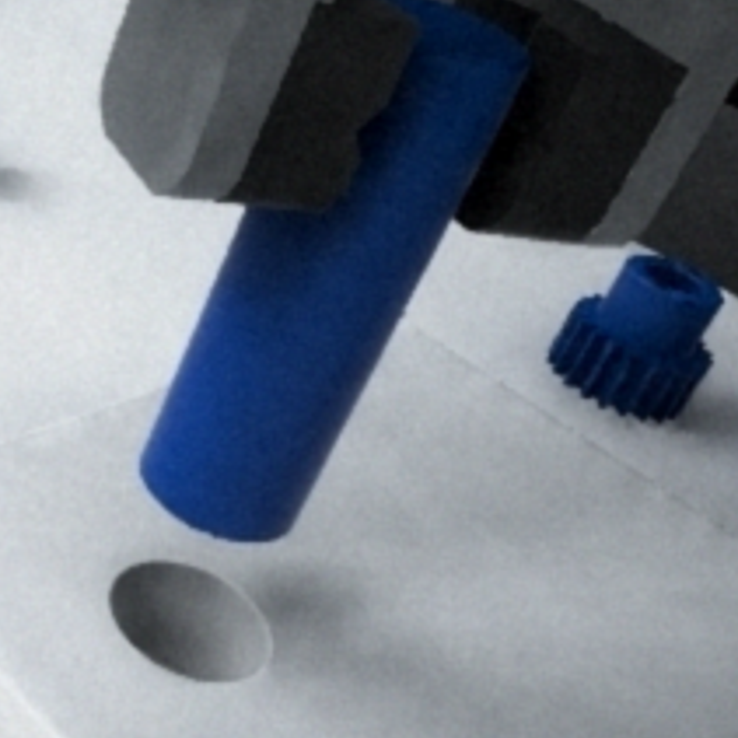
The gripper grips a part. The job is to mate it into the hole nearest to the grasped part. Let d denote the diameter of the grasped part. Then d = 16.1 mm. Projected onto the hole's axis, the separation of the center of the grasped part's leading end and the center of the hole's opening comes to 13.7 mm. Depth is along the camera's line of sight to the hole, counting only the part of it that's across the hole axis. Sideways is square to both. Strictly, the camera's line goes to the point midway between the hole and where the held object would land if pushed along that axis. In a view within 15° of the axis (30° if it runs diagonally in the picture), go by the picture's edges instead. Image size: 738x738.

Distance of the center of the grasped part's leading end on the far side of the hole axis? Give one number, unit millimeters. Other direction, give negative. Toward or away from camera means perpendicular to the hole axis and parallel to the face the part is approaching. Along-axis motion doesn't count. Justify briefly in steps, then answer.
Lower end at (215, 491), hole at (190, 618)
Gap along the axis ≈ 13.7 mm
Pushed straight in, it lands at (171, 591)
Its miss has a component of 16.5 px farther from the camera
Scale that way ≈ 6.11 px/mm
Offset = 16.5 / 6.11 = 2.7 mm
Answer: 2.7
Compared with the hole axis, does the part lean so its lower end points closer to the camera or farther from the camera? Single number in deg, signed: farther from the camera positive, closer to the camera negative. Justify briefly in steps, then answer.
If it were straight, the part would be seen about 56° from end-on
It's seen about 58° from end-on
Its top leans 58 - 56 = 2° farther from the camera, so its lower end points closer to the camera
Answer: -2
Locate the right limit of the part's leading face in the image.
(293, 527)
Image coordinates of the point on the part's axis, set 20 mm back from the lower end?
(294, 322)
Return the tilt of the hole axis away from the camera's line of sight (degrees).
51
